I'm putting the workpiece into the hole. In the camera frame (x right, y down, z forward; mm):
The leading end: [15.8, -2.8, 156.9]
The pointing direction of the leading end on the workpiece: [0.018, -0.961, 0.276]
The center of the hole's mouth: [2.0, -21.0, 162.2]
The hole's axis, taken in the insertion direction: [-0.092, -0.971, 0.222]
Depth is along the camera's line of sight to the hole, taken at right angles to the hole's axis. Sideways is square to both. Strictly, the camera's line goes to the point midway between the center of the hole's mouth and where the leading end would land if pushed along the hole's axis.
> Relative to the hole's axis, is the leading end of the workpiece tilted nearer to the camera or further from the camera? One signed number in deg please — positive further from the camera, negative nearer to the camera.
4
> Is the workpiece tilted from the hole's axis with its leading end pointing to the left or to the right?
Right
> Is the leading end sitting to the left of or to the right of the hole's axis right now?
Right
